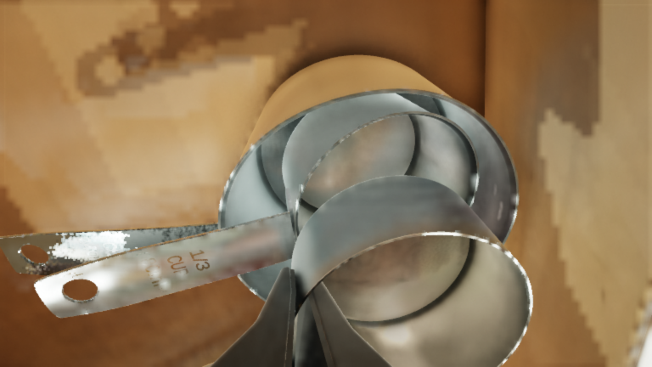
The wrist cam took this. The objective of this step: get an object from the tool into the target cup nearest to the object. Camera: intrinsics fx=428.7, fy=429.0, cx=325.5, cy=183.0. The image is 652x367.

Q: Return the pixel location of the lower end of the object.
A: (385, 255)
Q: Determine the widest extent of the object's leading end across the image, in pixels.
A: 184 px
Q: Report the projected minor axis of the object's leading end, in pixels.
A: 143 px
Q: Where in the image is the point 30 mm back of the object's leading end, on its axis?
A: (416, 336)
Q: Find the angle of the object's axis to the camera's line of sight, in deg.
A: 39.0°
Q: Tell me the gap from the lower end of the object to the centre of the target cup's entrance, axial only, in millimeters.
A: 5.9 mm
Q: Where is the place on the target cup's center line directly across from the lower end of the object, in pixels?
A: (376, 237)
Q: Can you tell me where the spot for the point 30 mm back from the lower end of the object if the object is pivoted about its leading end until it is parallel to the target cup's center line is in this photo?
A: (415, 343)
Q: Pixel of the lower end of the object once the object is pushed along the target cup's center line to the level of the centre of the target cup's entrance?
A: (380, 242)
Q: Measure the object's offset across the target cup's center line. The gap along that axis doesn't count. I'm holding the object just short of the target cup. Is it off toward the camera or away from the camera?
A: It's off away from the camera.
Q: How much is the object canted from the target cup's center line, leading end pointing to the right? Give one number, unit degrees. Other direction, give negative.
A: -1.3
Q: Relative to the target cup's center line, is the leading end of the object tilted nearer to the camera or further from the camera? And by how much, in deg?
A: Further, 4.5°
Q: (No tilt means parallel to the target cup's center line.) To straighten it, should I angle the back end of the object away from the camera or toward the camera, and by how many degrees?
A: Away from the camera, 4.5 degrees
